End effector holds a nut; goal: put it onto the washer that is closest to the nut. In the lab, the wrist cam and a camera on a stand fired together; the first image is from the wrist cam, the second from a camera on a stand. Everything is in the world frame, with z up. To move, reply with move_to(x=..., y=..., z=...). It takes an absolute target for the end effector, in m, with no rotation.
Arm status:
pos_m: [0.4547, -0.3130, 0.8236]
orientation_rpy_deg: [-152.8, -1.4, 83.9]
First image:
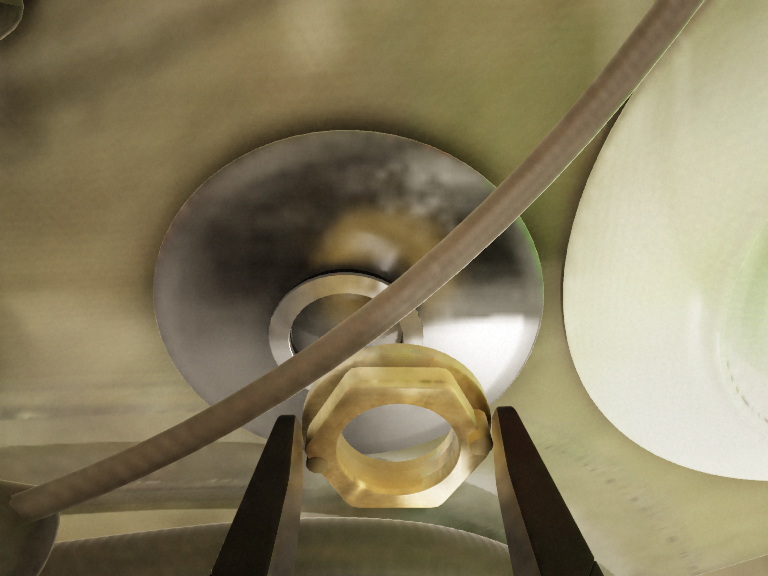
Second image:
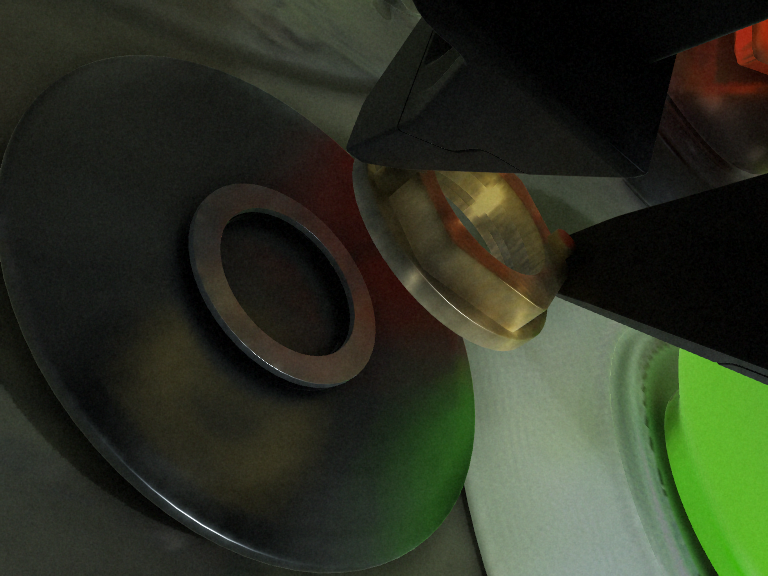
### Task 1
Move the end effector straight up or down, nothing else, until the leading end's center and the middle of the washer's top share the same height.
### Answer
move_to(x=0.4547, y=-0.3130, z=0.7942)

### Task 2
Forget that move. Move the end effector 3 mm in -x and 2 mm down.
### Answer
move_to(x=0.4517, y=-0.3130, z=0.8216)

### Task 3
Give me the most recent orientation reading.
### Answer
[-152.8, -1.4, 83.9]
